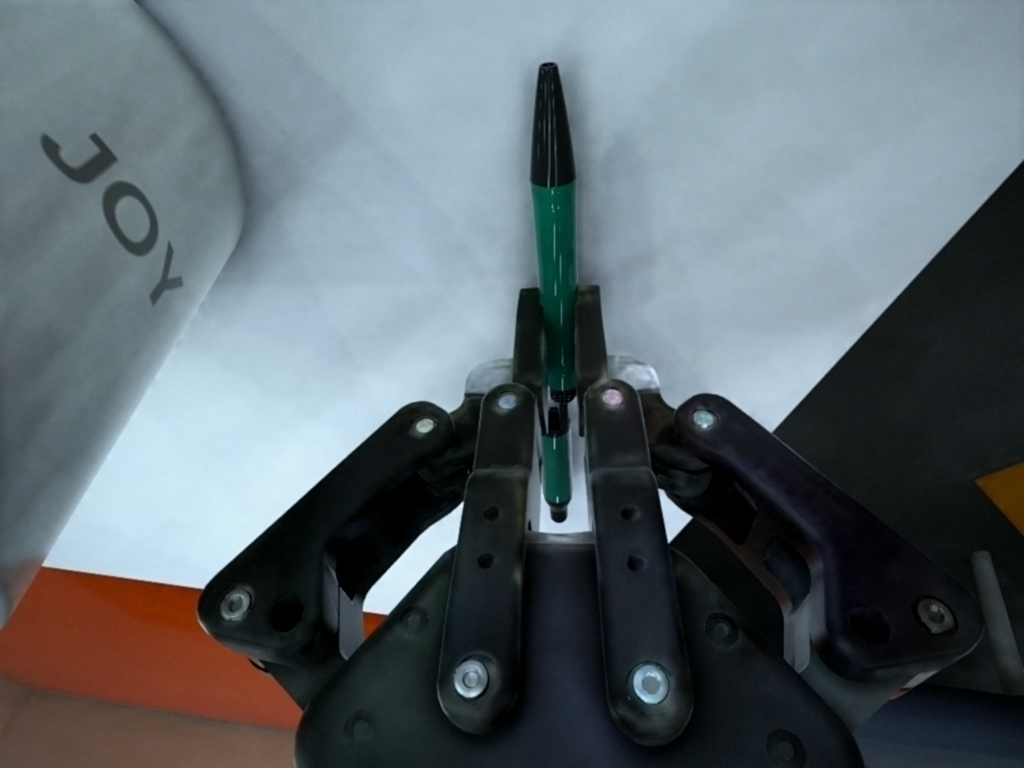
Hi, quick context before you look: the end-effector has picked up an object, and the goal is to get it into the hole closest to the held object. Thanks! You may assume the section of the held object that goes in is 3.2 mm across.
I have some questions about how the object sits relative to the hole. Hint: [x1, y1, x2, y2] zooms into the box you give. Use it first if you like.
[500, 330, 630, 460]
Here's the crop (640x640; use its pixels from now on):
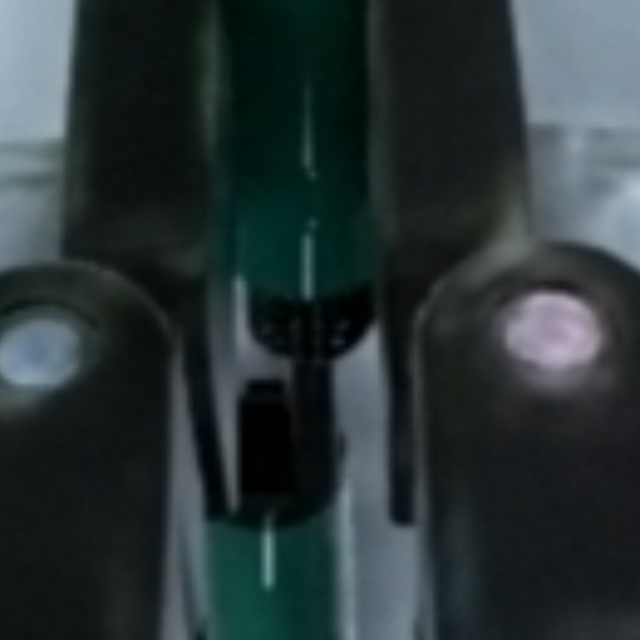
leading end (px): [316, 473]
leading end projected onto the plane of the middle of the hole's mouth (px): [317, 479]
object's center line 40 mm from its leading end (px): [296, 23]
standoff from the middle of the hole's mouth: 1 mm
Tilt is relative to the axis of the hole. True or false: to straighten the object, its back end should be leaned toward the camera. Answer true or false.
false
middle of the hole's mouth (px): [264, 448]
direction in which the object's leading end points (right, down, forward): [0.10, 0.70, 0.71]
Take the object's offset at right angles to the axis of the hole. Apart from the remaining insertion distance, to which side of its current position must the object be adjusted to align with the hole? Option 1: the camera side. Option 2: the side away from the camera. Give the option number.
2
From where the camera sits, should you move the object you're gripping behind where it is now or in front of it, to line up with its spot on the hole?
Behind
